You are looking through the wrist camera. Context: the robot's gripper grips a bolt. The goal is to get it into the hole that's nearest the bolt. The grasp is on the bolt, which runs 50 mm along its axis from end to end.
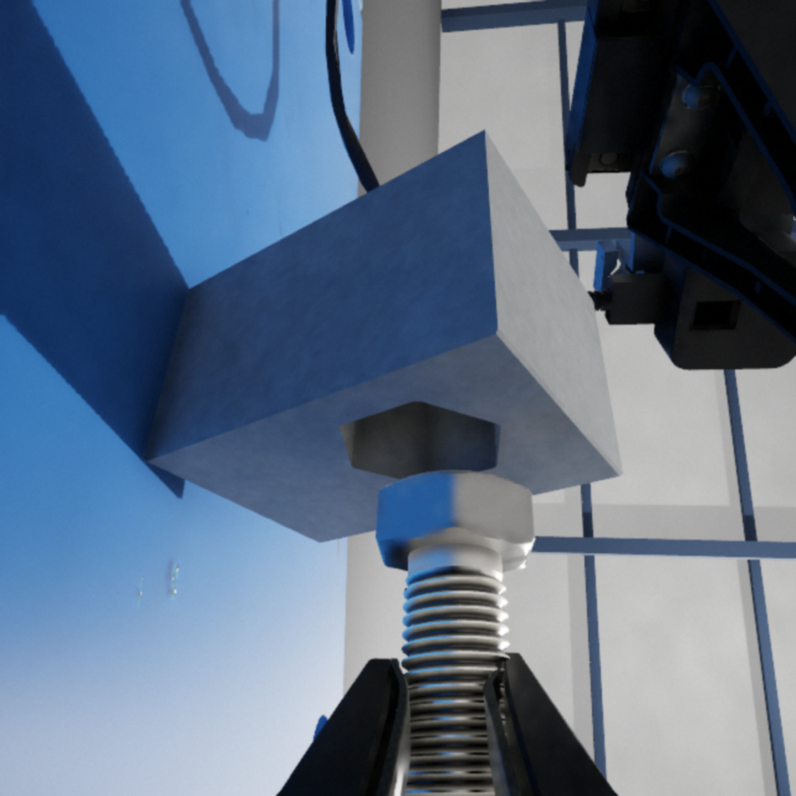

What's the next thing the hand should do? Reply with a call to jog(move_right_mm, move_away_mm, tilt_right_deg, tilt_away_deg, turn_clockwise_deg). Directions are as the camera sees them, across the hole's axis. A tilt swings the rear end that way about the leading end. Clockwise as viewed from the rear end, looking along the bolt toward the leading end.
jog(-5.5, 3.3, 0, -1, 0)
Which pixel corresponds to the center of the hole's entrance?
[421, 447]
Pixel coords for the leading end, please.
[453, 497]
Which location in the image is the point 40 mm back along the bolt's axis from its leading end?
[456, 778]
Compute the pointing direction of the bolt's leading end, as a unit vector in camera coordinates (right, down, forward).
[0.03, -0.86, 0.51]
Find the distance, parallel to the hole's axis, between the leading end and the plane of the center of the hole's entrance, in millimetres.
11 mm
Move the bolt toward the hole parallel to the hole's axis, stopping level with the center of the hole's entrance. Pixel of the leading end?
[452, 438]
